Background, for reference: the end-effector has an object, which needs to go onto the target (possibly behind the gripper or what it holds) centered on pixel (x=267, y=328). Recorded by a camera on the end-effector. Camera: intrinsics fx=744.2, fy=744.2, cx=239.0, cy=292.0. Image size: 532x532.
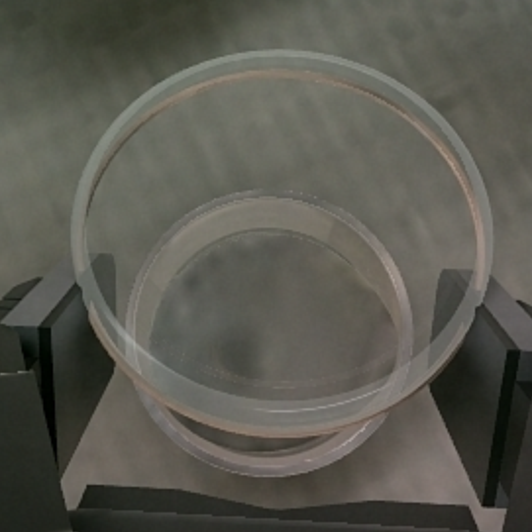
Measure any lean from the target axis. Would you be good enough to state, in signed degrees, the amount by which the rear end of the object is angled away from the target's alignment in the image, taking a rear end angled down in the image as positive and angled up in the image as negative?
-15°
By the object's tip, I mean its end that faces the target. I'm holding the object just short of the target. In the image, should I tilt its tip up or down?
Up
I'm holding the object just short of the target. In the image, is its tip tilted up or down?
Down
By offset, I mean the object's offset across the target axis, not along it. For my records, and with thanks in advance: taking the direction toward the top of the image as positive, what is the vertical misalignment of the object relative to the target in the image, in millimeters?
+11 mm
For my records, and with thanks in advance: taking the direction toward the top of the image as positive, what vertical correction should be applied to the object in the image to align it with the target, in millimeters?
-11 mm
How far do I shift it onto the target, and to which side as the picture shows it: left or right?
2 mm to the left
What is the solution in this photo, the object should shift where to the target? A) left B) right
A
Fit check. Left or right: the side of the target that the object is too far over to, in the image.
Right
